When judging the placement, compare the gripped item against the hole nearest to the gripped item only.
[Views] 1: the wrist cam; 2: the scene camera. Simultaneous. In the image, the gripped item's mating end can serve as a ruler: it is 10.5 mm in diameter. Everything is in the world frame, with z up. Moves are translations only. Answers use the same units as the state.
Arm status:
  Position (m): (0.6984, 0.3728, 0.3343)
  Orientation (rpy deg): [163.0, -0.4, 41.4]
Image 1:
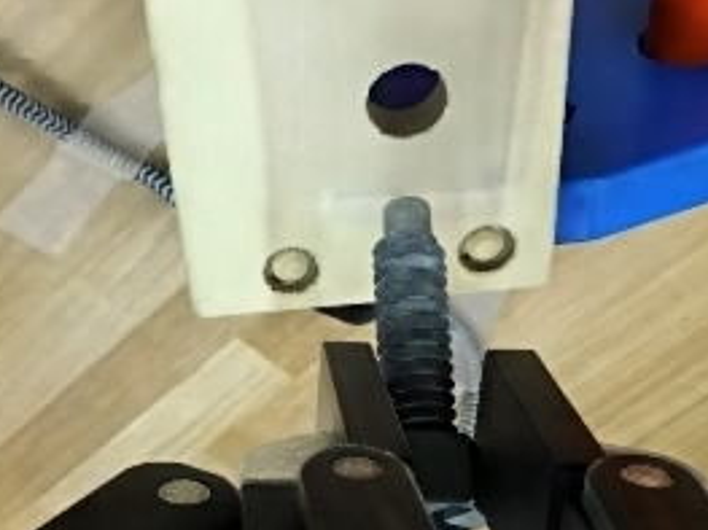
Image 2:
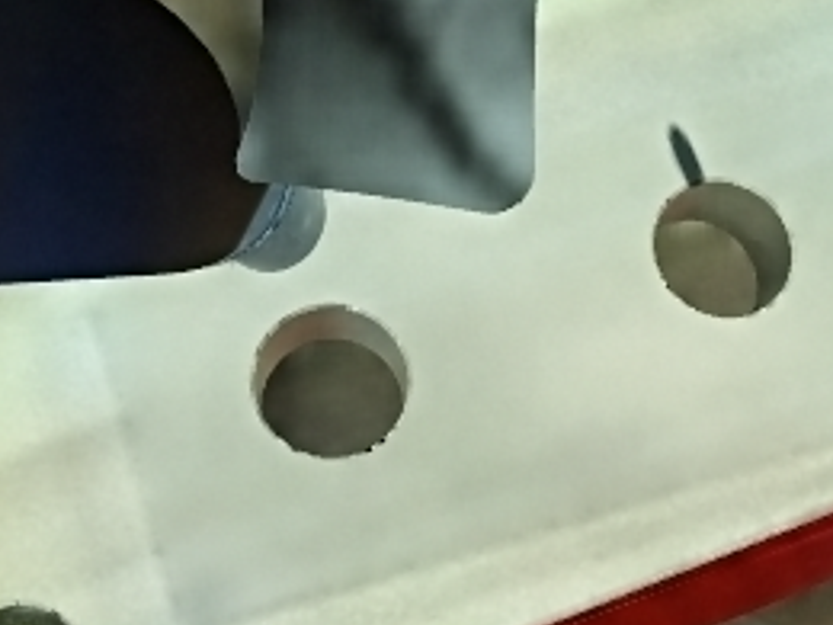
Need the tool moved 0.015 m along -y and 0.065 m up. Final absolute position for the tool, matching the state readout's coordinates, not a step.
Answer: (0.6984, 0.3578, 0.3993)
